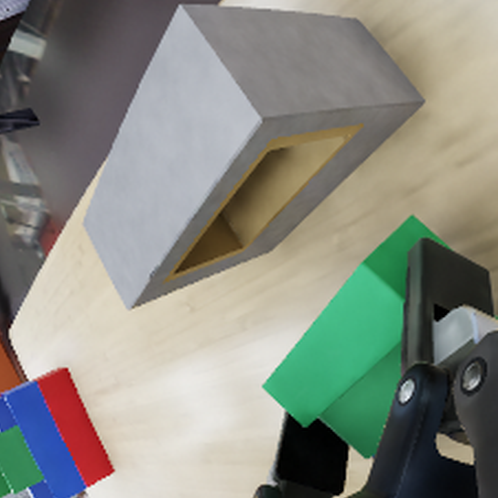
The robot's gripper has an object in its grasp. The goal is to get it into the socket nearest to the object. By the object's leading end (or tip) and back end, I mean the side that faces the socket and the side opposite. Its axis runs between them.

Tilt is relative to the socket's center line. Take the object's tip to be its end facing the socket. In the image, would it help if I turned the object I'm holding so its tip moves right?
Yes

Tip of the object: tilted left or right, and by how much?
Left by 14.9°

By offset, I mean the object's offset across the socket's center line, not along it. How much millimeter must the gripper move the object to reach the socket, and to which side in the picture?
3.5 mm to the left
